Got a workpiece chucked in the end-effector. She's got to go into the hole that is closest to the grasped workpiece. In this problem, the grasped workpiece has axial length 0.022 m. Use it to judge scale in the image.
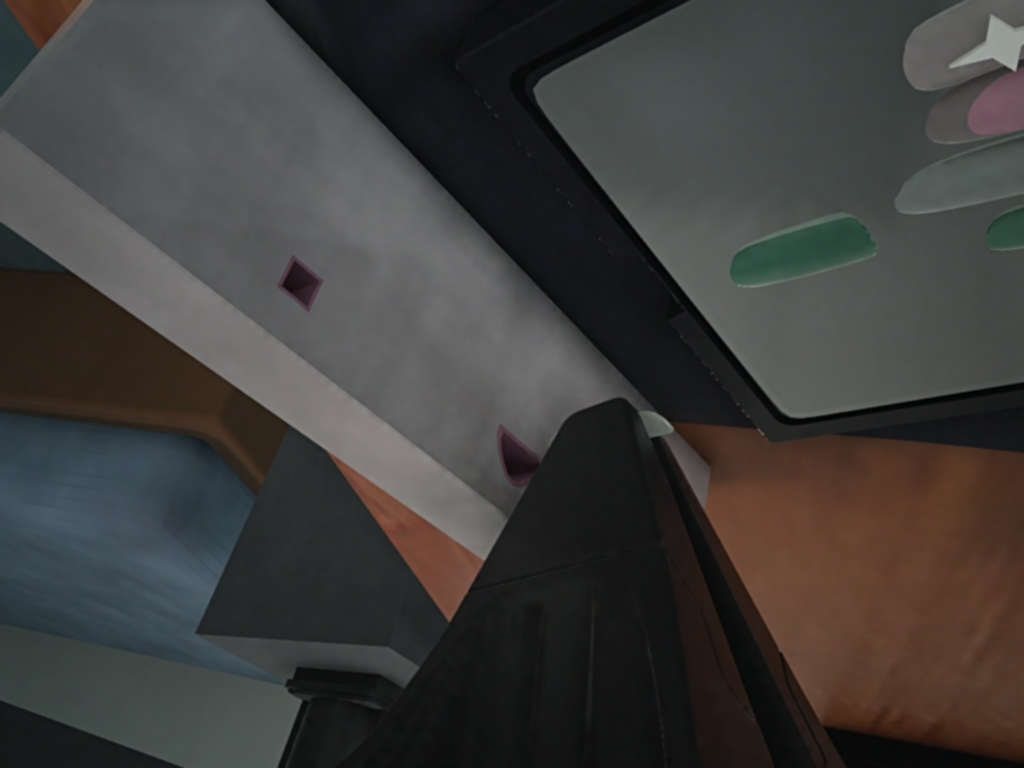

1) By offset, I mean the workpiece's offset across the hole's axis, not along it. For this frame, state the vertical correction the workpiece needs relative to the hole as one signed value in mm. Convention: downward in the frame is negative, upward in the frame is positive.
-2 mm

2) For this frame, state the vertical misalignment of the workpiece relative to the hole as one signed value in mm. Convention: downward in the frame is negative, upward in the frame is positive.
+2 mm

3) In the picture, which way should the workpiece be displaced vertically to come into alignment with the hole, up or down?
Down
